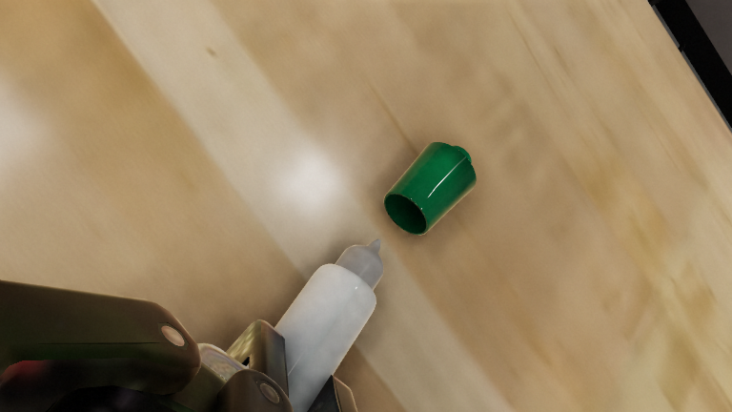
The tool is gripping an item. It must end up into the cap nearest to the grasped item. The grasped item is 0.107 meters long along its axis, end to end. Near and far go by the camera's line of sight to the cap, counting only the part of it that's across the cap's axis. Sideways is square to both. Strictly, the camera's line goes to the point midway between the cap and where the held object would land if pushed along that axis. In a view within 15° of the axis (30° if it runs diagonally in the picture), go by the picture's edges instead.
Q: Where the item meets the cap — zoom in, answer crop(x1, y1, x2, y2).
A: crop(220, 120, 450, 350)
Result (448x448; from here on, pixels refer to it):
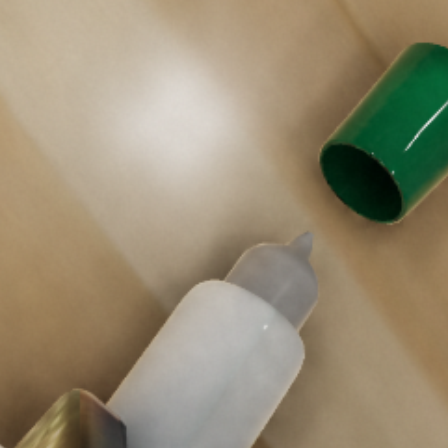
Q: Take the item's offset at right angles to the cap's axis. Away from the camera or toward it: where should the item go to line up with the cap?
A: Toward it
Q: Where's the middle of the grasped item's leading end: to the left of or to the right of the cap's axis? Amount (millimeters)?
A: 0 mm
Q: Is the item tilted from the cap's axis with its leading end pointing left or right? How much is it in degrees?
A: 8° left
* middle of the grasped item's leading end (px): (310, 233)
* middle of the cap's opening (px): (361, 183)
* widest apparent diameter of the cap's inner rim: 98 px
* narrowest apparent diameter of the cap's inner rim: 52 px
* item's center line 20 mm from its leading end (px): (231, 349)
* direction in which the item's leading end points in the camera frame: [0.51, -0.71, 0.48]
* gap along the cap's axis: 11 mm
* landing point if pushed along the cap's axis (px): (355, 186)
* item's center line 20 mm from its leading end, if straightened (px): (215, 333)
